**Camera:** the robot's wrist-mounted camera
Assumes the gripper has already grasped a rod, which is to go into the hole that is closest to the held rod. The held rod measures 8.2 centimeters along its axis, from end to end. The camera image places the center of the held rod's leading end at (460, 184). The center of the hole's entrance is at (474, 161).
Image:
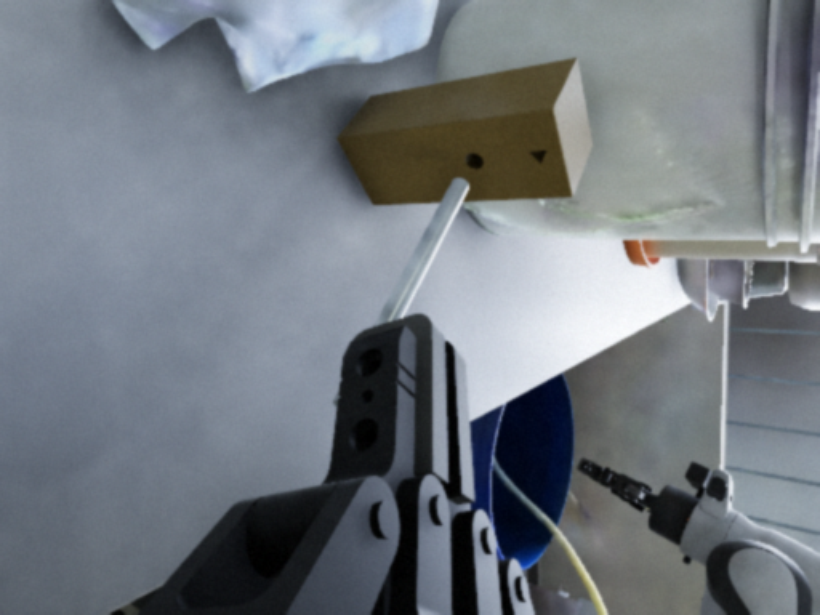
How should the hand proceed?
It's lined up and straight, so slide it straight in.
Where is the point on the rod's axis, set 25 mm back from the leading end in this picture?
(431, 239)
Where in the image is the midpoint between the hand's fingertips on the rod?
(407, 368)
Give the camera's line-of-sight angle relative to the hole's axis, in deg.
42.3
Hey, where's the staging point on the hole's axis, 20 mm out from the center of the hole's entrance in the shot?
(451, 200)
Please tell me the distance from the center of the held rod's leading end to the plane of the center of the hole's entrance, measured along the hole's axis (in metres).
0.0119
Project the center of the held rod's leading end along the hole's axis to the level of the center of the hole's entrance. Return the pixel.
(473, 161)
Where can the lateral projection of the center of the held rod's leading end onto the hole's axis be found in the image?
(461, 184)
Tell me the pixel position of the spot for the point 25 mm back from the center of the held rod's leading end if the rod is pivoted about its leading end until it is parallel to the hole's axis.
(430, 239)
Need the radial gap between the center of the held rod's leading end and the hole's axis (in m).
0.0004
